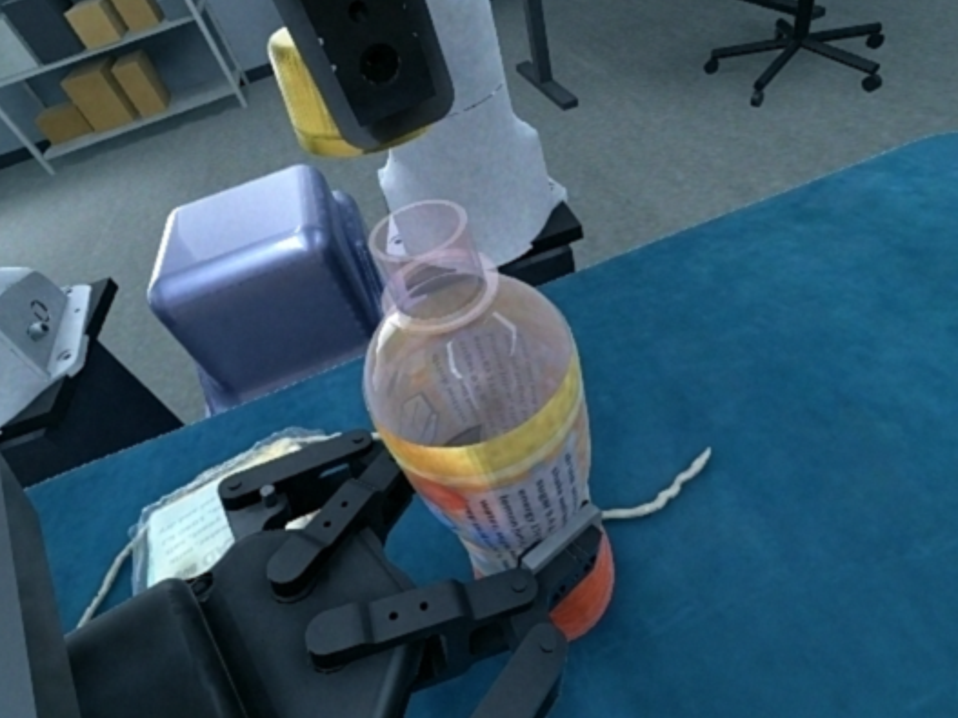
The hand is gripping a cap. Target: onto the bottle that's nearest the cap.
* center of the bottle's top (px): [417, 228]
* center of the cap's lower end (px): [369, 124]
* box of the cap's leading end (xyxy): [299, 97, 438, 156]
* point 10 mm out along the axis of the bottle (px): [404, 194]
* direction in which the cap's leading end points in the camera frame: [0.13, 0.76, 0.64]
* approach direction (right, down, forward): [0.22, 0.71, 0.66]
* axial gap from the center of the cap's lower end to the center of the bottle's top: 26.7 mm
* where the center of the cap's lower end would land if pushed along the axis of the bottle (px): [407, 223]
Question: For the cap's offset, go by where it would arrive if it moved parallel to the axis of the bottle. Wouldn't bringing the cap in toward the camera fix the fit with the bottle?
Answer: Yes
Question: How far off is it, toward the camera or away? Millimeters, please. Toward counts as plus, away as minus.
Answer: -3.5 mm
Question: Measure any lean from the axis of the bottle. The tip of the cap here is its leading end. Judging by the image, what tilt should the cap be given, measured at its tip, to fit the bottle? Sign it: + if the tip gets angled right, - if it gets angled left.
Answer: 6°
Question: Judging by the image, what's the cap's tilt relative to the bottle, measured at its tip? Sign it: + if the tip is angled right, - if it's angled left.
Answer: -6°
